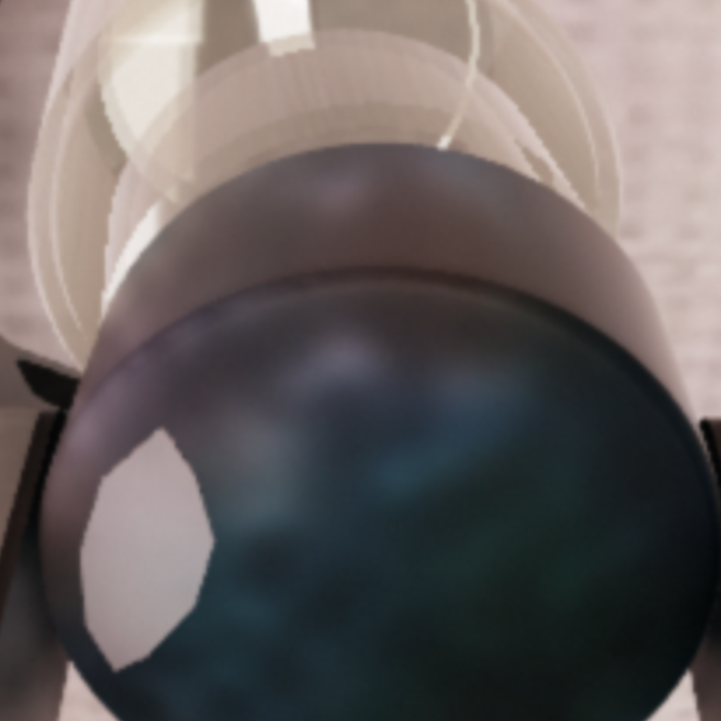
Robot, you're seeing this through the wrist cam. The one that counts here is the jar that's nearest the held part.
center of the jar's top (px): (364, 353)
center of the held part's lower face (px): (382, 418)
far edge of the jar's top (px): (419, 558)
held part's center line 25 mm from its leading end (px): (381, 568)
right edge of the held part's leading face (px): (673, 364)
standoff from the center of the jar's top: 8 mm
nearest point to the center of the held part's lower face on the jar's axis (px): (375, 393)
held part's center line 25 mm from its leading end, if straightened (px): (422, 565)
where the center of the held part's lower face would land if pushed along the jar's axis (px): (372, 378)

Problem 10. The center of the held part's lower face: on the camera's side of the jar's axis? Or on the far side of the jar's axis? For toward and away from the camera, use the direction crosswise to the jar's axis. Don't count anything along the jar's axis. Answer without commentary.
far side

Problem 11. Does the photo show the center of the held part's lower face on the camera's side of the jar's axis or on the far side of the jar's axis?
far side

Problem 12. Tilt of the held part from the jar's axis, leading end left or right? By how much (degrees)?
right, 8 degrees

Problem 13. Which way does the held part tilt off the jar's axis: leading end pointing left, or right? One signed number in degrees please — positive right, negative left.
8
